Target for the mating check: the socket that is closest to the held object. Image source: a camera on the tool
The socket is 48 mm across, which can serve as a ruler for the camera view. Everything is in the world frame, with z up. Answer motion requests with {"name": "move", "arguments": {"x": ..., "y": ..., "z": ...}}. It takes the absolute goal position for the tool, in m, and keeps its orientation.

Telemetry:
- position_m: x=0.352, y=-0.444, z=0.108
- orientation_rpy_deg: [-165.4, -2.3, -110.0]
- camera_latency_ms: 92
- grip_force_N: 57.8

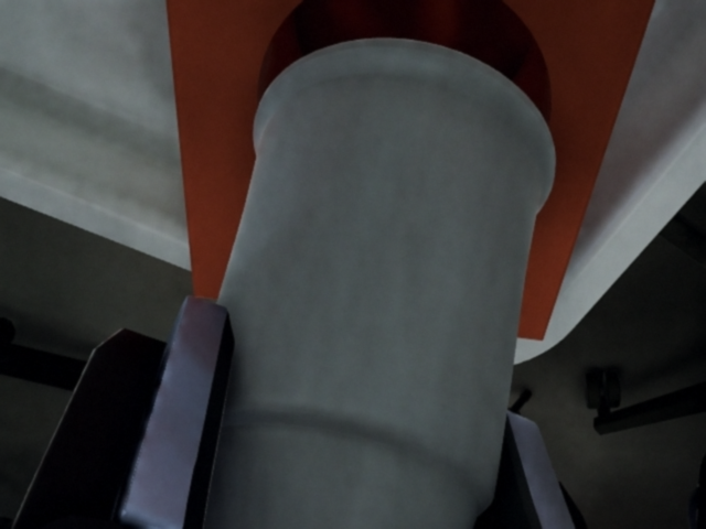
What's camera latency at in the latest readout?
92 ms
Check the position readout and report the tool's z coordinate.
0.108
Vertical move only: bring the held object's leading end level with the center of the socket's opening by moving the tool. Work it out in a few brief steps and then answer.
Now at x=0.352, y=-0.444, z=0.108
Move by x=0.000, y=0.000, z=-0.009
x: 0.352 + 0.000 = 0.352
y: -0.444 + 0.000 = -0.444
z: 0.108 - 0.009 = 0.099
=> {"name": "move", "arguments": {"x": 0.352, "y": -0.444, "z": 0.099}}
